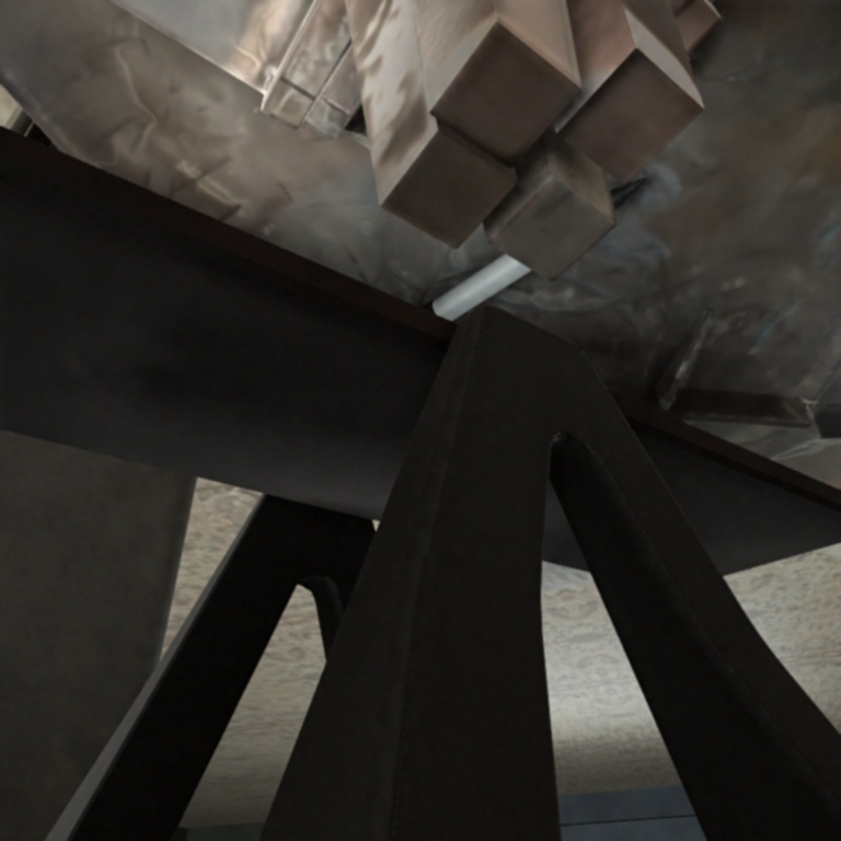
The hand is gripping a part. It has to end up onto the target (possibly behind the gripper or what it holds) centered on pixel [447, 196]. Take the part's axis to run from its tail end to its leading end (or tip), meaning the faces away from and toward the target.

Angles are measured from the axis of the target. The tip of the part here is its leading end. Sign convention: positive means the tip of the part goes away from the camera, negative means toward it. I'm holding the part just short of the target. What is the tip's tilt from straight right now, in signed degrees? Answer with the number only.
-8
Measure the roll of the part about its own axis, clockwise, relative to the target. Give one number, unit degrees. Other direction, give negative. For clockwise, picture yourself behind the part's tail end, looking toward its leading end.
-1
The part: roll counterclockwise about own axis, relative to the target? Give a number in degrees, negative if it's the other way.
1
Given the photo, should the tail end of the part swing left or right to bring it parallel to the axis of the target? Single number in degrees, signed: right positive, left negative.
1
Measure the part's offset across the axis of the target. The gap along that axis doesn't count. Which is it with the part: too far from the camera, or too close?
Too far from the camera, 4.1 mm.
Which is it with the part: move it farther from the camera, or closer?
Move it closer to the camera, 4.1 mm.
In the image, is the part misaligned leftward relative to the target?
Yes
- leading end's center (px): [411, 429]
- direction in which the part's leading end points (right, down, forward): [-0.01, -0.87, 0.50]
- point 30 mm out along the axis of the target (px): [458, 327]
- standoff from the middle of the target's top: 43.9 mm
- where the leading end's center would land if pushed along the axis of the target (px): [407, 220]
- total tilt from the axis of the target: 8 degrees
